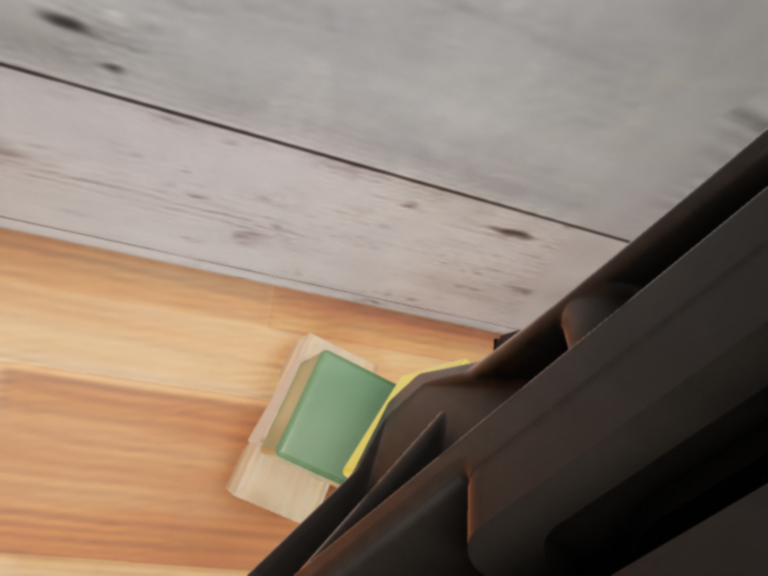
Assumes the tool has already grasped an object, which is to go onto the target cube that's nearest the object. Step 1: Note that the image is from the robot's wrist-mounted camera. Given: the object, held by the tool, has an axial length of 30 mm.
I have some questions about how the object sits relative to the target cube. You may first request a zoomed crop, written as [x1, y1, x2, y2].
[190, 206, 560, 576]
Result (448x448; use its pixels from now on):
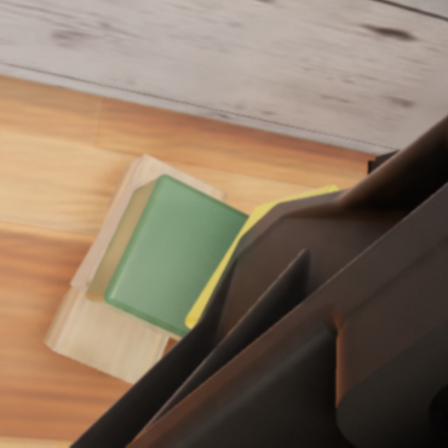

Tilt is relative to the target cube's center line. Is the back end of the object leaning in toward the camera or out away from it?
away

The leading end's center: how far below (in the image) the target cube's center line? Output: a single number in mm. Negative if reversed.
7.4

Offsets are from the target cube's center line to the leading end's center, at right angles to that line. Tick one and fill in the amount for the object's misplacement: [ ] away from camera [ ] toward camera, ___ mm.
Away from camera, 14.3 mm

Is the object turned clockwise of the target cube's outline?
Yes.

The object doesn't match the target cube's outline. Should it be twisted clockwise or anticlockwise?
anticlockwise

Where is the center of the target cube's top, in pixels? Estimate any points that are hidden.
x=193, y=262

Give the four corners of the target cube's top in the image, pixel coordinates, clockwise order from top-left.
x=163, y=170, x=275, y=226, x=224, y=356, x=102, y=301

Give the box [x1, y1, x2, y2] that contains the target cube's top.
[102, 170, 275, 356]

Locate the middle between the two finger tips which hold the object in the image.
x=322, y=265

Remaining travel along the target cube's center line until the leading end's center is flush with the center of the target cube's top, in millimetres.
10.5 mm

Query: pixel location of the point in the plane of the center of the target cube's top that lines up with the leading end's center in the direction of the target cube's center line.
x=255, y=300

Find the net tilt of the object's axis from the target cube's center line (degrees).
6 degrees
